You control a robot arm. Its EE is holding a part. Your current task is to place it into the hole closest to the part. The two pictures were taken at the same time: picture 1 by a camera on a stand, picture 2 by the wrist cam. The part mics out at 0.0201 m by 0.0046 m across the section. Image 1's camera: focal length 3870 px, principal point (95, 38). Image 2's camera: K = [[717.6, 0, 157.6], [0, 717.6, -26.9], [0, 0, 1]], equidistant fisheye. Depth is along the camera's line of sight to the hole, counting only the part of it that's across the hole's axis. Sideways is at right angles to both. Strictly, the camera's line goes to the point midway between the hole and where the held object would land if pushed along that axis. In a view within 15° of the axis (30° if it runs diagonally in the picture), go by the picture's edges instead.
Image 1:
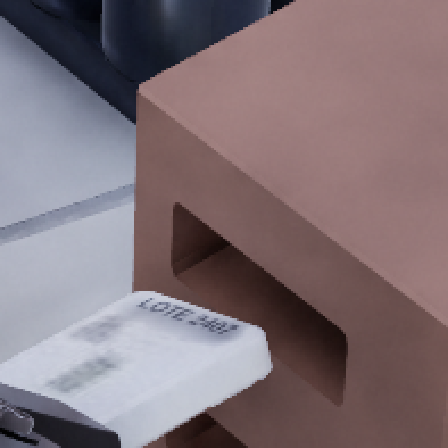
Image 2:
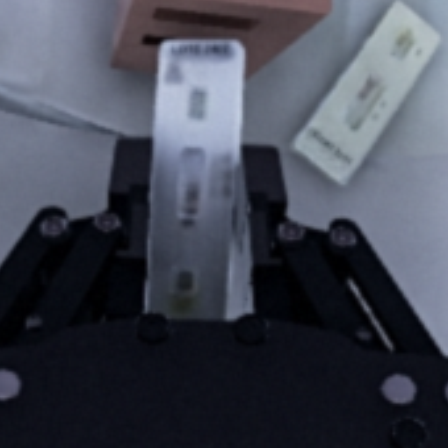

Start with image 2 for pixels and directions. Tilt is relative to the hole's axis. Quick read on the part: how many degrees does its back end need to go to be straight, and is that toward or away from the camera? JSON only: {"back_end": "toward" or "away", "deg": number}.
{"back_end": "away", "deg": 2.0}
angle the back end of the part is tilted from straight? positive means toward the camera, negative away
+2.0°
